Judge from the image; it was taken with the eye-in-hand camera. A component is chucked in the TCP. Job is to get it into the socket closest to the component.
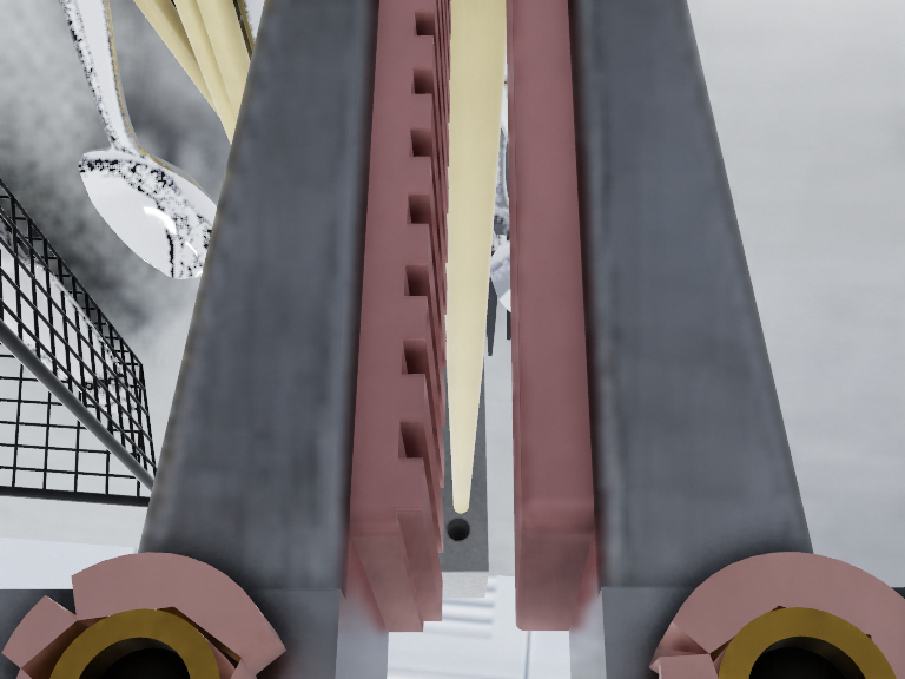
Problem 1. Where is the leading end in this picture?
[461, 506]
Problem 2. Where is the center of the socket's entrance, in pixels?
[458, 529]
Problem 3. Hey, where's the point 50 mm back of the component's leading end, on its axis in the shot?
[462, 454]
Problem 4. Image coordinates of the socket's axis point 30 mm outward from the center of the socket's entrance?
[460, 496]
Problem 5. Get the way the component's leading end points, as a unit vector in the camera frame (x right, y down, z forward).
[0.00, 0.37, 0.93]
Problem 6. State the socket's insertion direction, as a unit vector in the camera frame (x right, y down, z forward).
[-0.01, 0.43, 0.90]
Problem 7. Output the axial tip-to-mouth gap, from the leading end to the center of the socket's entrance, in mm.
13.1 mm
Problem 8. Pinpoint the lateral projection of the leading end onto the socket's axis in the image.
[459, 515]
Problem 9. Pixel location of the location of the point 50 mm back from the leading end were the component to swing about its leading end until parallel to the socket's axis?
[464, 440]
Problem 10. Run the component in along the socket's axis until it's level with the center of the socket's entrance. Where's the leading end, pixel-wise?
[460, 520]
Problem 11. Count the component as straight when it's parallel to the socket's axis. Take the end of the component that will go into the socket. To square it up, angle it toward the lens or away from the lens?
Toward the lens
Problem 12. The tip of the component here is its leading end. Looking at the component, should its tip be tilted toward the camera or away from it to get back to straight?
toward
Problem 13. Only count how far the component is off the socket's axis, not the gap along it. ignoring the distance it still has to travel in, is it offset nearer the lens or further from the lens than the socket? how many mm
further from the lens, 2.4 mm
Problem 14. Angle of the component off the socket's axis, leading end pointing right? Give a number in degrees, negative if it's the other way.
0
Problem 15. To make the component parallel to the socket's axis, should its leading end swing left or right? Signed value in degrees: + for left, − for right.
0
